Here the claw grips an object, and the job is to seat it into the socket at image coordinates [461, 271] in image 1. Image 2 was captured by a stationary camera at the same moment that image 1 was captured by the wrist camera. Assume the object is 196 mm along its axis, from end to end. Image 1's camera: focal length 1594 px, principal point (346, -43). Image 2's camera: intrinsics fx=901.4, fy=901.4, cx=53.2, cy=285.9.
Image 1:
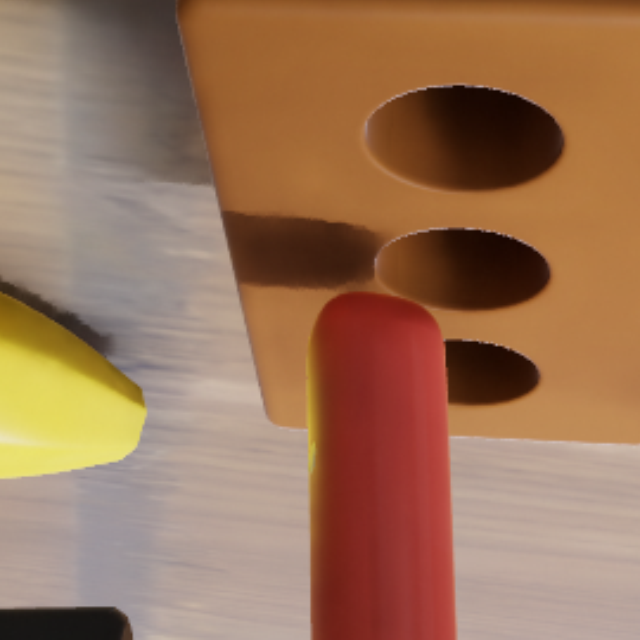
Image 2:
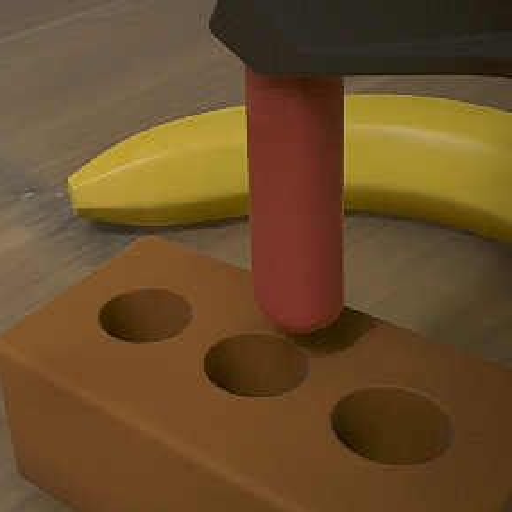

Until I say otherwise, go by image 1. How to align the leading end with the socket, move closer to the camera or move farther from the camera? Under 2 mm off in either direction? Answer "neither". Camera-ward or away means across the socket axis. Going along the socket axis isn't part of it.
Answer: Farther
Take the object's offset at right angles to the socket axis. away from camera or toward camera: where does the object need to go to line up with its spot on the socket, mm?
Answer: away from camera, 2.6 mm
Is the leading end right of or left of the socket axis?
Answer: Left
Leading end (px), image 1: (374, 305)
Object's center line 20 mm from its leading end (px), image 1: (364, 480)
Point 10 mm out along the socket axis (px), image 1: (459, 353)
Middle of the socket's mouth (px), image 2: (256, 363)
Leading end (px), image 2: (297, 319)
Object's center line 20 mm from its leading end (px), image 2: (302, 232)
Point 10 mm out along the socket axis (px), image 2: (256, 322)
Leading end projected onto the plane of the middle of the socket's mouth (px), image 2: (296, 344)
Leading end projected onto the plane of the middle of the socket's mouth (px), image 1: (377, 256)
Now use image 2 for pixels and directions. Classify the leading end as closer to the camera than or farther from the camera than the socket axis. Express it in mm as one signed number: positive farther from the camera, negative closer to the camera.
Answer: 6.5
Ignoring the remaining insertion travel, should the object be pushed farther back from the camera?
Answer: No.
